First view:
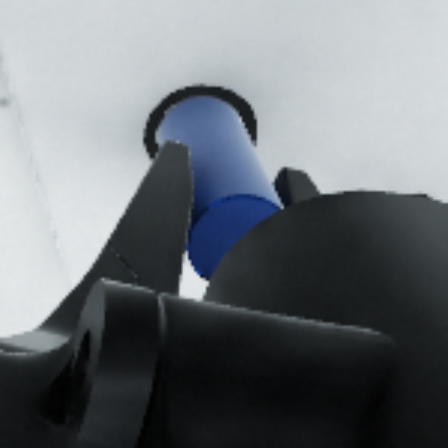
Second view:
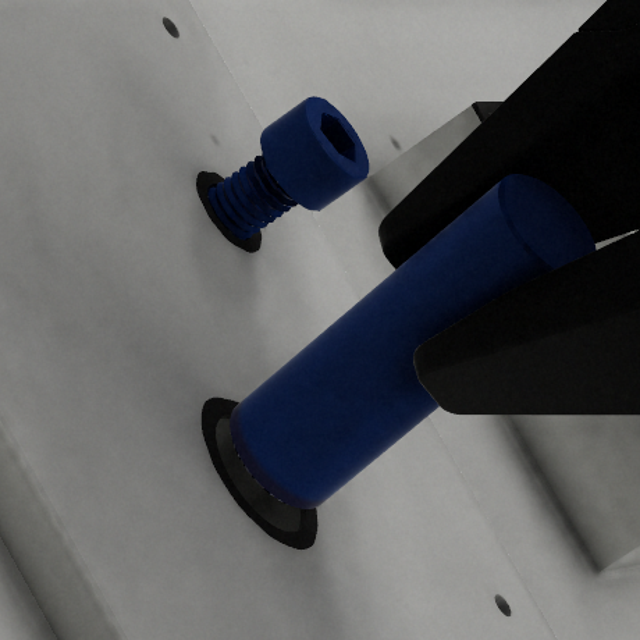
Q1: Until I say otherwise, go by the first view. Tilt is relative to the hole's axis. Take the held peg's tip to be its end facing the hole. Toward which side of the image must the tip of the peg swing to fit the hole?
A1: Right
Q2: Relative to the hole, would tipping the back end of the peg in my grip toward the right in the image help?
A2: No
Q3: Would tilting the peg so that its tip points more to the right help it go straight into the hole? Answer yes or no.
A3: yes
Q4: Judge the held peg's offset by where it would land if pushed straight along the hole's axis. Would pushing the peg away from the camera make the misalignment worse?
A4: No
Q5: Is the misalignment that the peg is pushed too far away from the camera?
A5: No
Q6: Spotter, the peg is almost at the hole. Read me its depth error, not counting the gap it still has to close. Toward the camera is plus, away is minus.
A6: +2.3 mm
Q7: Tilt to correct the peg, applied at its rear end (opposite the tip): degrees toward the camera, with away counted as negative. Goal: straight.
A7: -8°
